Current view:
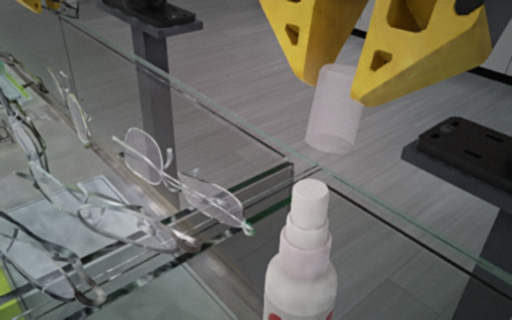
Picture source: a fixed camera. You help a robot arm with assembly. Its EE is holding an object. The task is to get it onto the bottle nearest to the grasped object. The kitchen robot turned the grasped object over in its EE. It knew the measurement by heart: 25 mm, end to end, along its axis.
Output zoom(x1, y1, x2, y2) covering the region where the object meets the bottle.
zoom(230, 30, 420, 220)
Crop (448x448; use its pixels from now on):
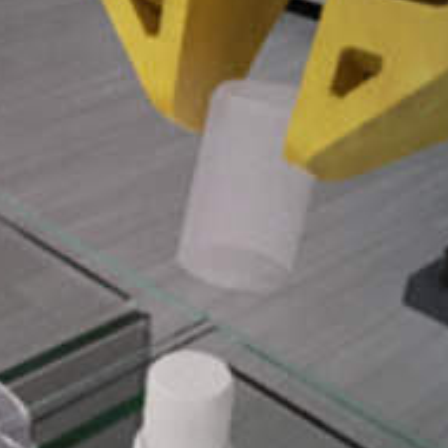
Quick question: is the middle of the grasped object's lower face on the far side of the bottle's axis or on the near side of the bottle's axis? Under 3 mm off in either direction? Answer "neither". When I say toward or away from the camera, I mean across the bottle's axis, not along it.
far side
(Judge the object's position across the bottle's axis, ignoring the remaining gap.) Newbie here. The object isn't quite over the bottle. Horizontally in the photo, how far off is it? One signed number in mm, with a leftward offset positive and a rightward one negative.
-3.8 mm
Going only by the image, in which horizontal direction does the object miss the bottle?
Rightward
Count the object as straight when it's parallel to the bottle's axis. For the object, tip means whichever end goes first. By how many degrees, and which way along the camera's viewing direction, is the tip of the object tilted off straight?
9° toward the camera
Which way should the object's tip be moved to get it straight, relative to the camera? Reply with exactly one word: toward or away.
away
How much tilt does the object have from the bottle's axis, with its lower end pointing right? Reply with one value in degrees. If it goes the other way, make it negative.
-5
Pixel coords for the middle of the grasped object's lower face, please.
(233, 265)
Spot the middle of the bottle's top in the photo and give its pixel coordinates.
(192, 373)
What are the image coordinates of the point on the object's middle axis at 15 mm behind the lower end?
(256, 166)
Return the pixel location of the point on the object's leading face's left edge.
(176, 254)
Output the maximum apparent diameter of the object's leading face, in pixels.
116 px
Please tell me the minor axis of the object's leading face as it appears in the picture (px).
42 px
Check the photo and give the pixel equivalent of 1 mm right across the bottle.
6.9
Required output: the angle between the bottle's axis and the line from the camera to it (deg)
53 degrees
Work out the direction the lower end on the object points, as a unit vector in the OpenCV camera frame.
[-0.14, 0.89, 0.43]
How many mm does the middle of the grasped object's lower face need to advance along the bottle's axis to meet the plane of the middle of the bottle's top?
14.9 mm
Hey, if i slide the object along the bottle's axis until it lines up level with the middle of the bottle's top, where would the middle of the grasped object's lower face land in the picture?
(221, 350)
